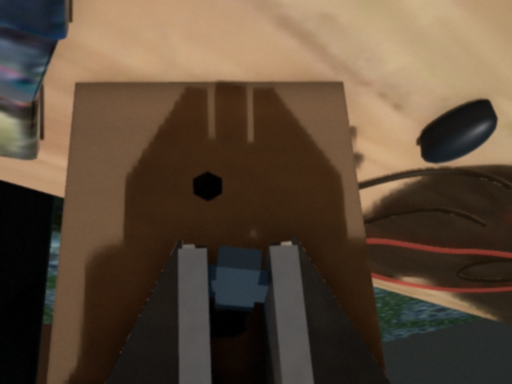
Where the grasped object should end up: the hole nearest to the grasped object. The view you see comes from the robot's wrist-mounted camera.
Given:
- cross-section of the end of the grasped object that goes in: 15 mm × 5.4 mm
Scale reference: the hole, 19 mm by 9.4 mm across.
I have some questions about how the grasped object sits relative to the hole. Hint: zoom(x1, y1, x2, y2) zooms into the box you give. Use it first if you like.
zoom(110, 164, 330, 384)
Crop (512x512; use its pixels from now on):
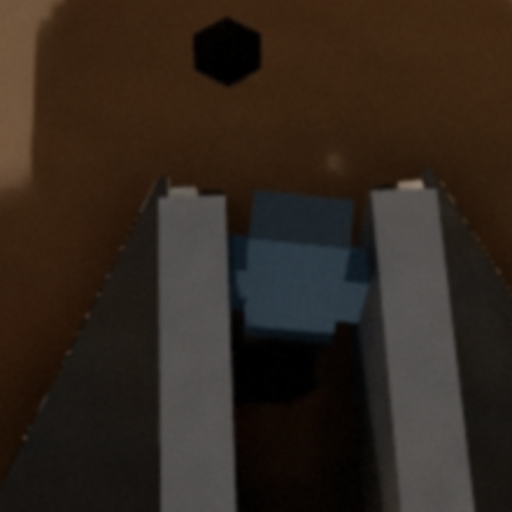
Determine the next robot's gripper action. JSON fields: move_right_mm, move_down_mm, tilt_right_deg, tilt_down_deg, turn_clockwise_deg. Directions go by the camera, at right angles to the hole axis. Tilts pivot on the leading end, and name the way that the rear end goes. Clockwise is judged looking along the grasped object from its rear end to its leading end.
{"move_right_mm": -5.7, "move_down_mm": 2.6, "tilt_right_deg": 0, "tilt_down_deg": 5, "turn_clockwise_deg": -8}
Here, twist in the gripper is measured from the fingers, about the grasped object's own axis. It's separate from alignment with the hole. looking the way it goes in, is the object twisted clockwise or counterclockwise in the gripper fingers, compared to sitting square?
clockwise
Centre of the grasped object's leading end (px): (290, 315)
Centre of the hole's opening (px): (234, 360)
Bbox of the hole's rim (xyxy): [145, 316, 323, 405]
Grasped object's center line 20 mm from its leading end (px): (300, 233)
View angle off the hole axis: 14.4°
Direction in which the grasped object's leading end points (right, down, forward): [-0.07, 0.53, 0.85]
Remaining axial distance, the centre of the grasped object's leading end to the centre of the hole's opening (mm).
Hard to tell when looking along the axis: about 6 to 22 mm. A side view would help.
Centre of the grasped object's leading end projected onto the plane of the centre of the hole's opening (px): (287, 337)
